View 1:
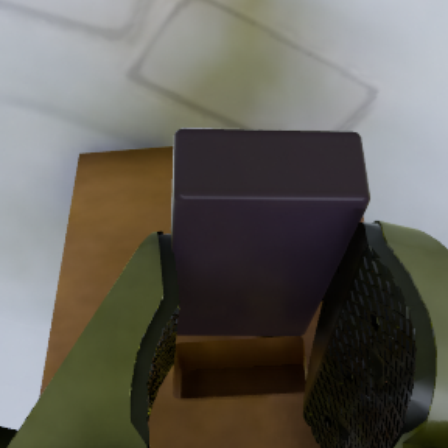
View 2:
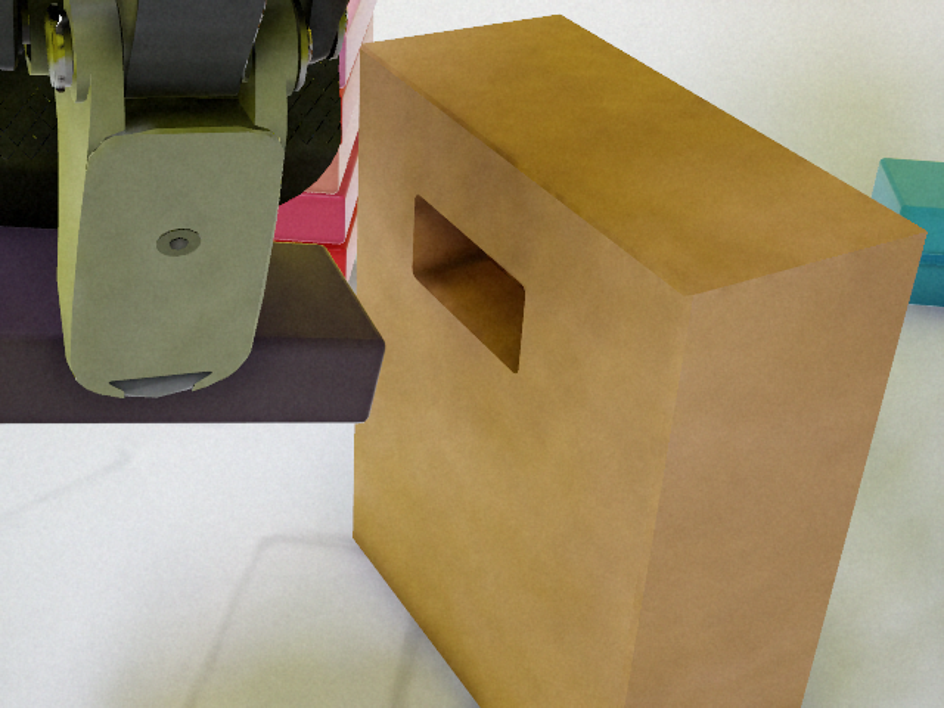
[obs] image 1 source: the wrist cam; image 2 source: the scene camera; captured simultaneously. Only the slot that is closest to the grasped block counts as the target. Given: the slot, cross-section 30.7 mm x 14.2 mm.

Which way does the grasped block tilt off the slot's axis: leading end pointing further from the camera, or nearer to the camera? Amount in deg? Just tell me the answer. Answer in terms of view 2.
Nearer, 1°
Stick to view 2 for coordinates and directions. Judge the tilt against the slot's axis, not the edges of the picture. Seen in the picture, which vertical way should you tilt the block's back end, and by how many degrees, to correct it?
Down, 15°
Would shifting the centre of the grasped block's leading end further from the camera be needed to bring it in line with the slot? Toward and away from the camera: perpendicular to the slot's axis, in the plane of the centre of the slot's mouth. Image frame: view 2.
No
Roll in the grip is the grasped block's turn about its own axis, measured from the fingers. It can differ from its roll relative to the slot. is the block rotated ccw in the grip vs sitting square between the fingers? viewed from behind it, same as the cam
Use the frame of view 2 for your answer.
yes
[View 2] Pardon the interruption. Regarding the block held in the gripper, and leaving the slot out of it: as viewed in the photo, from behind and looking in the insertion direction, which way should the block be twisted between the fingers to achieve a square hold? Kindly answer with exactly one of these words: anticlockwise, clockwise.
clockwise
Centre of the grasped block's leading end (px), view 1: (236, 309)
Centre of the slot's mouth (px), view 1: (239, 366)
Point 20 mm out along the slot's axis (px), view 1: (232, 319)
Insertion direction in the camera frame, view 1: [0.11, 0.70, 0.71]
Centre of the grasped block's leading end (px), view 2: (347, 330)
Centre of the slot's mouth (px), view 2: (464, 281)
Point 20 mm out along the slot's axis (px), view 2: (337, 312)
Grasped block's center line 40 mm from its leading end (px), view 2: (49, 321)
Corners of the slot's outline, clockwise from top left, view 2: (415, 191), (526, 287), (517, 377), (411, 275)
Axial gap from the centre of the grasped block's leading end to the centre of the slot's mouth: 18 mm
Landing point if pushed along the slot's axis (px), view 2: (460, 301)
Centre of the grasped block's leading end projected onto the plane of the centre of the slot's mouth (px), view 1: (242, 351)
